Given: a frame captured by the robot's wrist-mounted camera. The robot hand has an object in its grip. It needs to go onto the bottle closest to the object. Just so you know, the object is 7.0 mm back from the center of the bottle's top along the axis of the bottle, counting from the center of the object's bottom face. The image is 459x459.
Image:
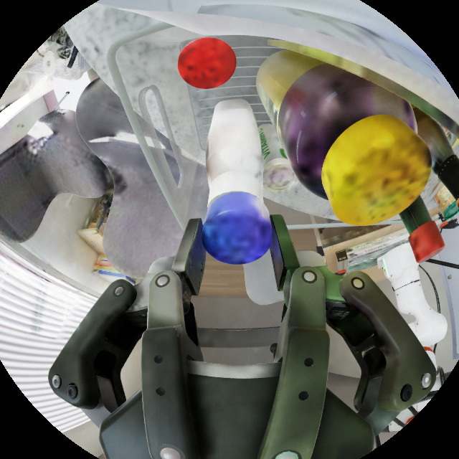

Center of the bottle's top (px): (236, 212)
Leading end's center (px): (237, 221)
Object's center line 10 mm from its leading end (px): (237, 232)
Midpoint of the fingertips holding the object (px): (237, 228)
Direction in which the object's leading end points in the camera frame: [0.05, -0.64, 0.77]
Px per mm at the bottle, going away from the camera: 1.0
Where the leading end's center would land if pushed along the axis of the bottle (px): (237, 212)
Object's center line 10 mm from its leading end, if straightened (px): (238, 236)

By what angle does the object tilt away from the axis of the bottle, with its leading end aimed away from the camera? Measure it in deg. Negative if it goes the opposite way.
18

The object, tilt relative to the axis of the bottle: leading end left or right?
Right
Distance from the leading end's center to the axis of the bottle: 1 mm
